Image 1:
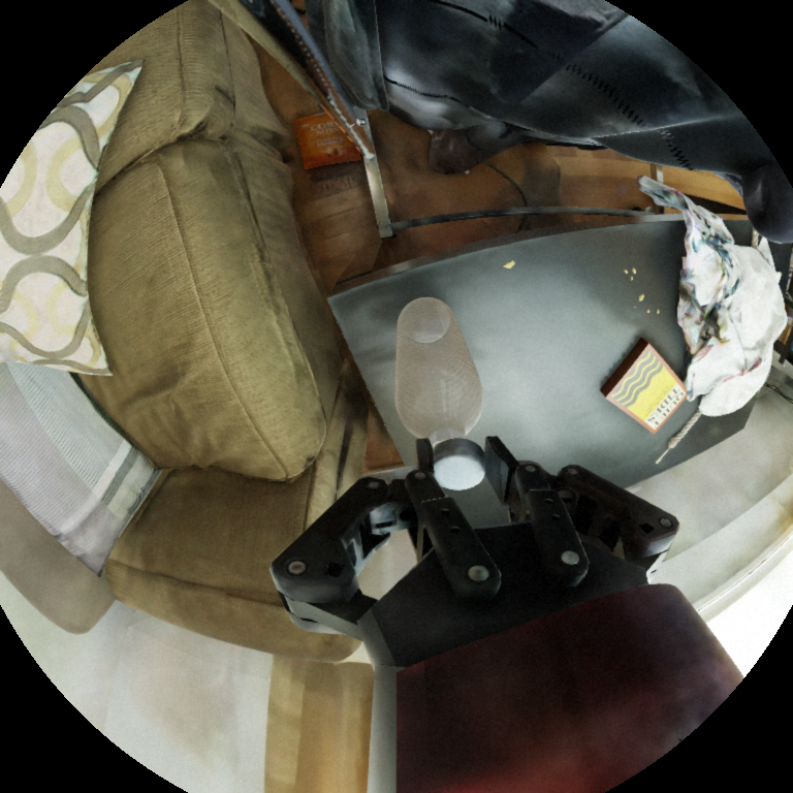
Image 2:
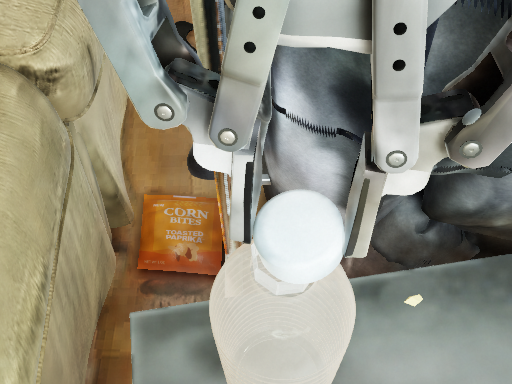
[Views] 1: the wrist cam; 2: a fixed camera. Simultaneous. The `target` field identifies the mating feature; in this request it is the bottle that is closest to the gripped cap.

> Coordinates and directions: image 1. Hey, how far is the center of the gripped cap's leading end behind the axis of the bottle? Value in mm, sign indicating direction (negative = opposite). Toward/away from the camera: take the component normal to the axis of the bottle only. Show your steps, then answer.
Image 1: leading end at (458, 456), bottle at (447, 453)
Image 2: leading end at (301, 244), bottle at (285, 253)
Let g be the gap along the axis, d the offset away from image 1's camera, and s the offset to the right in image 1
s ≈ 5.6 mm
In image 1 it looks 2.9 mm out along the axis: 0.73 g + 0.68 d - 0.01 s = 2.9
In image 2 it looks 3.8 mm out along the axis: 0.42 g - 0.89 d + 0.17 s = 3.8
Solving: g = 4.9 mm, d = -0.9 mm
Answer: -0.9
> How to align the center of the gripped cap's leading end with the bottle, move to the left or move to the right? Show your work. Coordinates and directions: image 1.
Leading end at (458, 456), bottle at (447, 453)
Gap along the axis ≈ 4.9 mm
Pushed straight on, it lands at (457, 450)
Its miss has a component of 9.8 px to the right
Scale that way ≈ 1.73 px/mm
Offset = 9.8 / 1.73 = 5.7 mm
Answer: left
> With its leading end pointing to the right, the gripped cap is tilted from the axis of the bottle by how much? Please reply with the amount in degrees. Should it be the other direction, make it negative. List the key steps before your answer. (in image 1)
Leading end at (458, 456)
10 mm back along its center line: (457, 470)
If it were straight, that would be at (460, 470)
The difference has a component of 3.6 px to the left
At about 1.85 px/mm, that's 3.6 / 1.85 = 1.9 mm
Its back end leans asin(1.9 / 10) = 11° that way, so its leading end points to the right
Answer: 11
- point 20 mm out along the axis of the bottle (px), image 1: (451, 480)
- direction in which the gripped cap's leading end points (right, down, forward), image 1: [0.20, -0.57, 0.79]
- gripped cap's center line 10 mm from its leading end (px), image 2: (297, 230)
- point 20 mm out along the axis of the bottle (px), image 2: (287, 227)
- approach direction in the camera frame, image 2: [0.01, 0.52, 0.86]
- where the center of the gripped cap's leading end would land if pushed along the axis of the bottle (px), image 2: (300, 250)
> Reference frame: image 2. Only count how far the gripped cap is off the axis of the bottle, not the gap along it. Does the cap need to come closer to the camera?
Yes.
